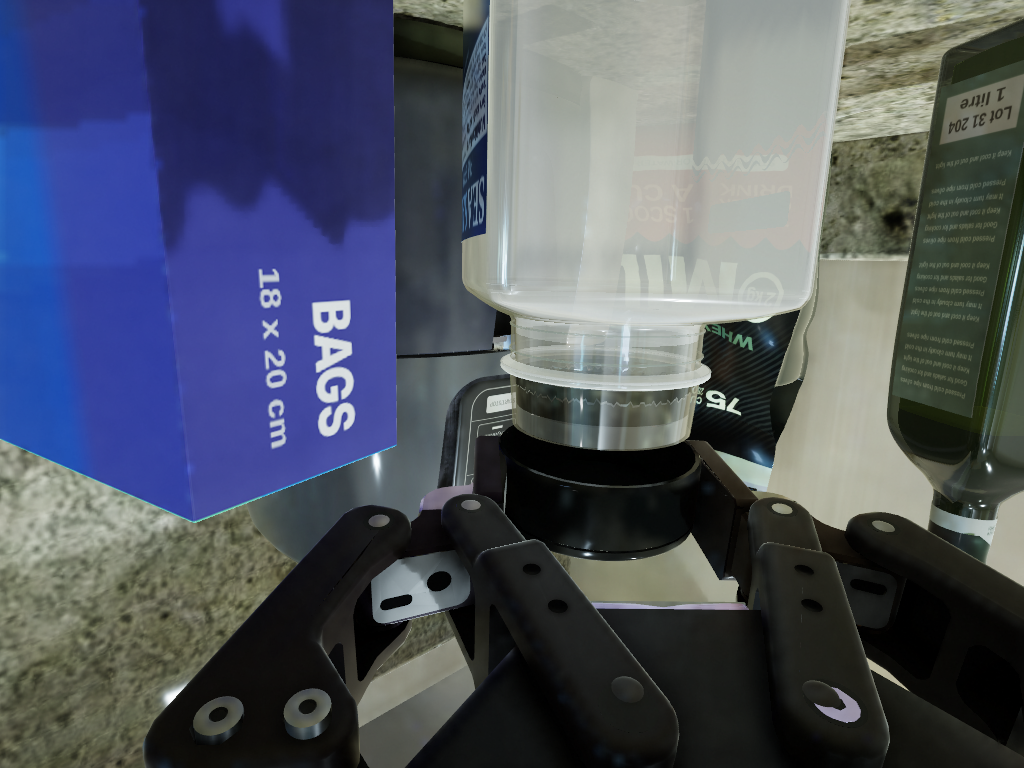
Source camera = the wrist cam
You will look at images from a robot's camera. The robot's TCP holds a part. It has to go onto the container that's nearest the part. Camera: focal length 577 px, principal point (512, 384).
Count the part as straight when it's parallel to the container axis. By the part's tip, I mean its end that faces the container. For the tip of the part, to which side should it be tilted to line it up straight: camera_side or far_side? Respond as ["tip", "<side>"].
["tip", "far_side"]
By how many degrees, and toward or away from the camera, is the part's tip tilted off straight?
3 degrees, toward the camera.
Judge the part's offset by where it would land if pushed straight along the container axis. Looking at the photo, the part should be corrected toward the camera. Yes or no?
No
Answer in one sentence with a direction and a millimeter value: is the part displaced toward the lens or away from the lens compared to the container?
It is displaced 3.9 mm toward the lens.
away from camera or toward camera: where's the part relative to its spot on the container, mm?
toward camera, 3.9 mm
